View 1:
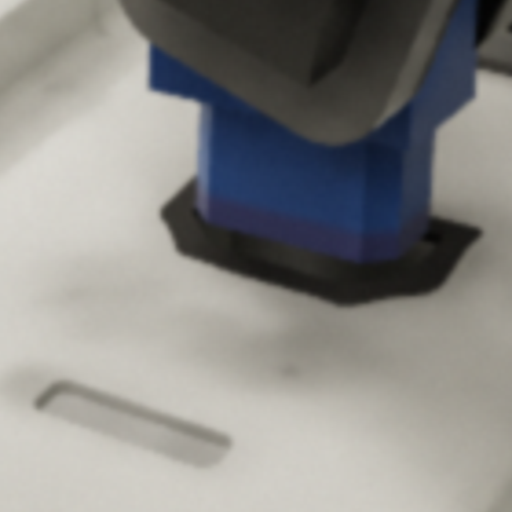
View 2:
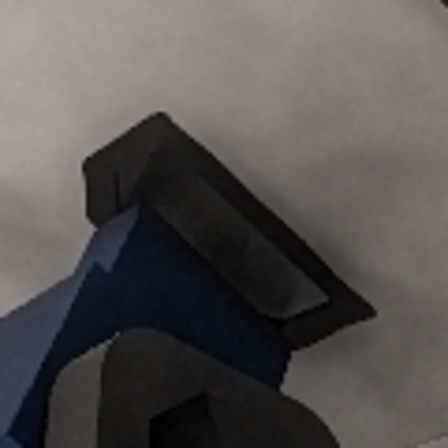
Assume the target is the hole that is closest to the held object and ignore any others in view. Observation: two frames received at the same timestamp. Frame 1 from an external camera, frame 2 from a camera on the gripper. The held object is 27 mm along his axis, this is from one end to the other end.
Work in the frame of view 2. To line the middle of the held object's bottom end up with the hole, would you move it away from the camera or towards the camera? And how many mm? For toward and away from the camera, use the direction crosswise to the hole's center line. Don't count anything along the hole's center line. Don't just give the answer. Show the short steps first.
View 2: leading end at (186, 292), hole at (207, 244)
View 1: leading end at (305, 223), hole at (303, 233)
Let g be the gap along the axis, d the offset away from view 2's camera, and s the offset to the right in view 2
s ≈ 0.1 mm
In view 2 it looks 4.0 mm out along the axis: 0.78 g + 0.63 d = 4.0
In view 1 it looks 0.7 mm out along the axis: 0.85 g - 0.52 d = 0.7
Solving: g = 2.7 mm, d = 3.0 mm
Answer: 3.0 mm towards

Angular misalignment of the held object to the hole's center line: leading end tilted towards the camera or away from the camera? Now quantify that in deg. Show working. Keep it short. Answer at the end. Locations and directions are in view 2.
If it were straight, the held object would be seen about 53° from end-on
It's seen about 46° from end-on
Its back end leans 53 - 46 = 7° towards the camera, so its leading end points away from the camera
Answer: 7 deg away

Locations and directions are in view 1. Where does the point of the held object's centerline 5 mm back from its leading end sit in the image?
(307, 162)

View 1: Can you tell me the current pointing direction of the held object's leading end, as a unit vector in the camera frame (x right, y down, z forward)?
[0.00, 0.96, 0.27]

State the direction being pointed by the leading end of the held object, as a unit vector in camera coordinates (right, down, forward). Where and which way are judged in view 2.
[0.32, -0.57, 0.76]

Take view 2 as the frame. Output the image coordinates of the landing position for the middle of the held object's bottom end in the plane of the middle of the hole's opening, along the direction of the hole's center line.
(198, 267)

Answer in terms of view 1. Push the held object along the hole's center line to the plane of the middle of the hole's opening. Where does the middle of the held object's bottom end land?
(304, 254)
